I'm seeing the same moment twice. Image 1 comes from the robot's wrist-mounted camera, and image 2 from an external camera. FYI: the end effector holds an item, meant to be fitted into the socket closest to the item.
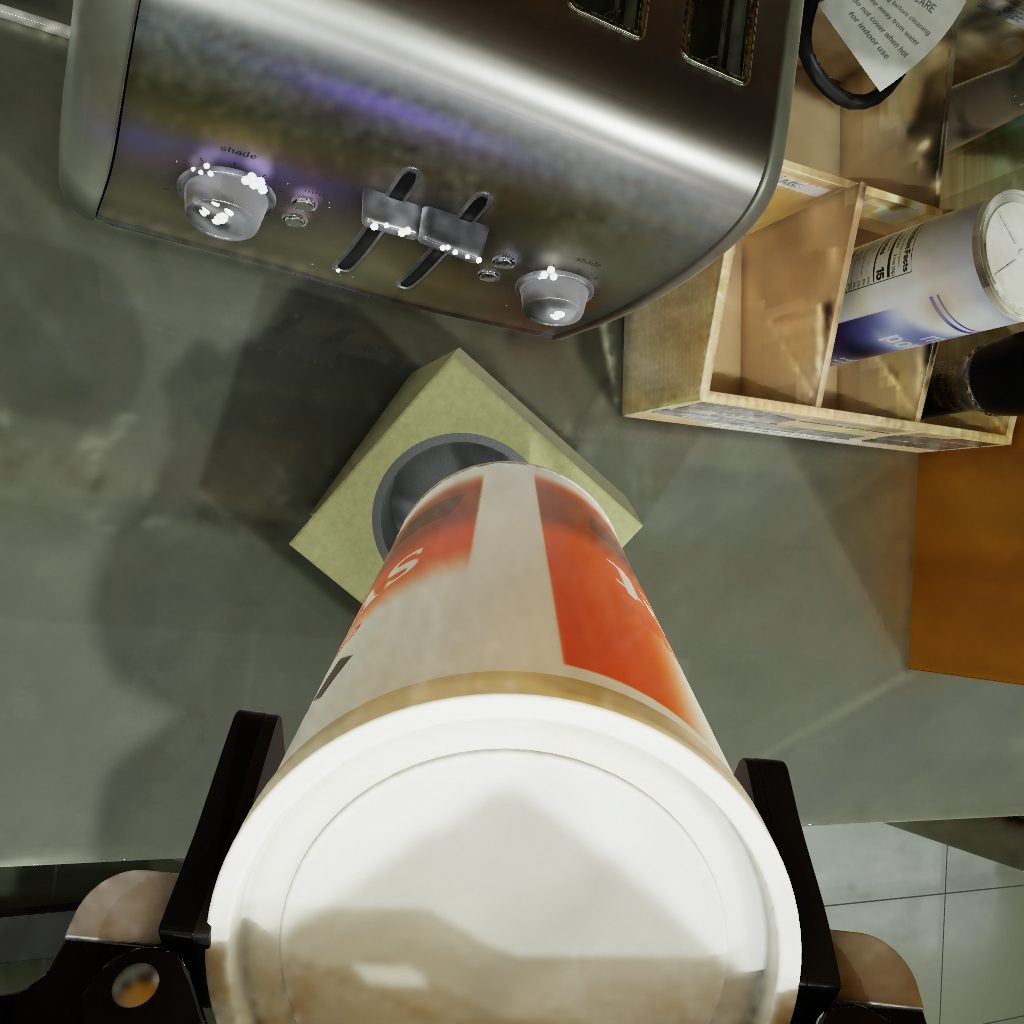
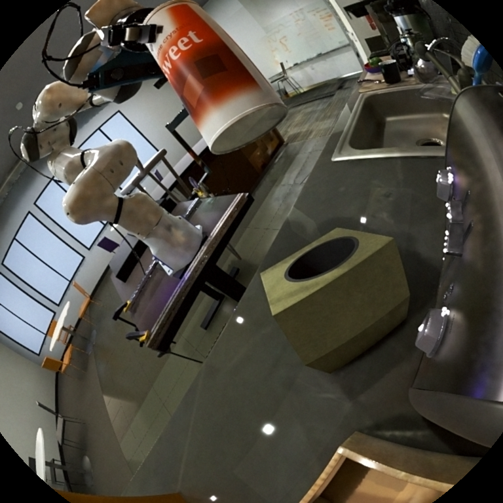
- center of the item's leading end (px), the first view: (507, 575)
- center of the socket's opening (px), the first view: (461, 521)
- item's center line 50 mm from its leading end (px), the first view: (506, 628)
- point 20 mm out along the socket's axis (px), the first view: (459, 532)
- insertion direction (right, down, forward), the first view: [0.00, -0.24, 0.97]
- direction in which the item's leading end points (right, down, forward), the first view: [0.00, -0.22, 0.98]
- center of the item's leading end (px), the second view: (250, 131)
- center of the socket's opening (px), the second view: (320, 257)
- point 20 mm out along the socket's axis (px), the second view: (312, 240)
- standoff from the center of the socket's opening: 137 mm
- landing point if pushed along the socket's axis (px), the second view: (326, 266)
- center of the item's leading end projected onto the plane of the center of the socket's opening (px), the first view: (507, 487)

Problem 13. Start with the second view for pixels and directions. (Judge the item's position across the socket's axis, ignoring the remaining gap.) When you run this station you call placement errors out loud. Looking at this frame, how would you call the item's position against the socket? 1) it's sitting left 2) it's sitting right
2

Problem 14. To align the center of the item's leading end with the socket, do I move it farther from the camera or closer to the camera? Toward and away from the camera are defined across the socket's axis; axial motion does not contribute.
farther

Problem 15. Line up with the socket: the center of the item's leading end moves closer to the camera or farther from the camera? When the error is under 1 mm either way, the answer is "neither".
farther

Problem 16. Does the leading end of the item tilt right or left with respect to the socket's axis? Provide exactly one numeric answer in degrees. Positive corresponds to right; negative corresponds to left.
-1.1

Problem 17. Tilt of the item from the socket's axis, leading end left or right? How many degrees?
left, 1.1°

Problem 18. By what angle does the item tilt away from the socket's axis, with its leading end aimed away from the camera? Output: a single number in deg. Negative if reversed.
+0.7

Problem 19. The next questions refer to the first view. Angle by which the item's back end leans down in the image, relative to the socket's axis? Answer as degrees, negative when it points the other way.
-1.3
